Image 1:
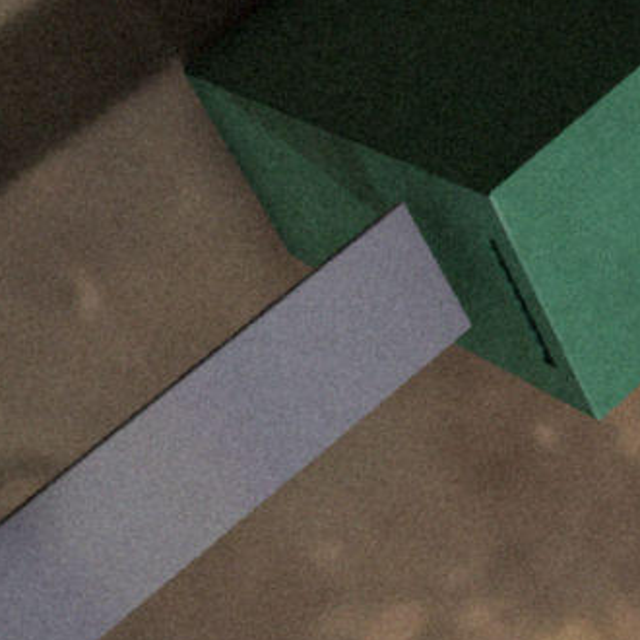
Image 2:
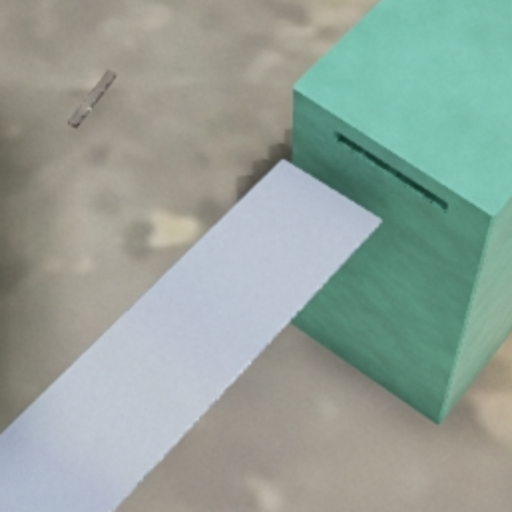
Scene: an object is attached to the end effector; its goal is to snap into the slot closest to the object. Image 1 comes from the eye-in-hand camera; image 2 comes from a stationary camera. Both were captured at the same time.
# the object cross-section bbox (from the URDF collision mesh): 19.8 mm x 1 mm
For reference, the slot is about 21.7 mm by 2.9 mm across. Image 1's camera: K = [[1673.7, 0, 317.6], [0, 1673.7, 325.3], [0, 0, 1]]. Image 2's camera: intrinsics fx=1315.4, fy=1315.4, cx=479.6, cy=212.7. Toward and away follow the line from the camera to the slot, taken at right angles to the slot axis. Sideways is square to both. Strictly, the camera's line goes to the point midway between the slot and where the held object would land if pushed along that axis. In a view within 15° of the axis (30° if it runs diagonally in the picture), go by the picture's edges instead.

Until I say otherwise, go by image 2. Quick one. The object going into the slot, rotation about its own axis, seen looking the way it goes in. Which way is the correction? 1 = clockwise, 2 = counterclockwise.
1
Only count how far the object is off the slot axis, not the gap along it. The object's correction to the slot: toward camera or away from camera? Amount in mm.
Toward camera, 9.1 mm.
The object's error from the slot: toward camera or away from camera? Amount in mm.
Away from camera, 9.1 mm.
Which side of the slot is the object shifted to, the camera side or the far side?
The far side, 9.1 mm.
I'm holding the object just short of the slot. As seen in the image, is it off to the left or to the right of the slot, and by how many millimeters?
To the left, 4.5 mm
